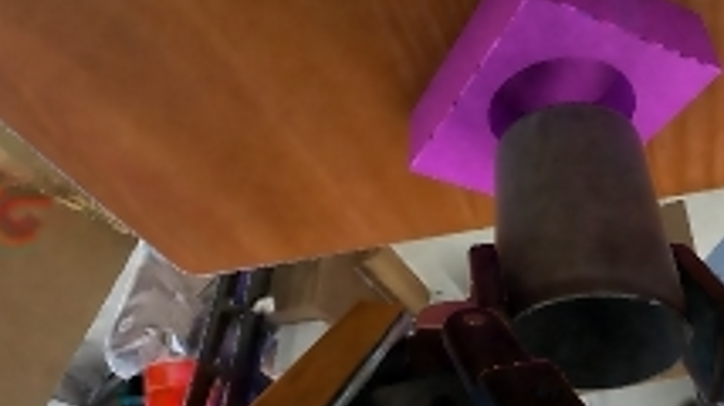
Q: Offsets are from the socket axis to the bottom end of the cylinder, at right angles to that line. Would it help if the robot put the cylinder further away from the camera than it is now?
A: No
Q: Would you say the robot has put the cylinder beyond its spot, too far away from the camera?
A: Yes
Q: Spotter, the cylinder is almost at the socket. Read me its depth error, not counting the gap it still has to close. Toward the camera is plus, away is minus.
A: -4.1 mm
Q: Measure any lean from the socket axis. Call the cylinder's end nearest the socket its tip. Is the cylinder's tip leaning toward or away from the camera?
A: It's leaning away from the camera.
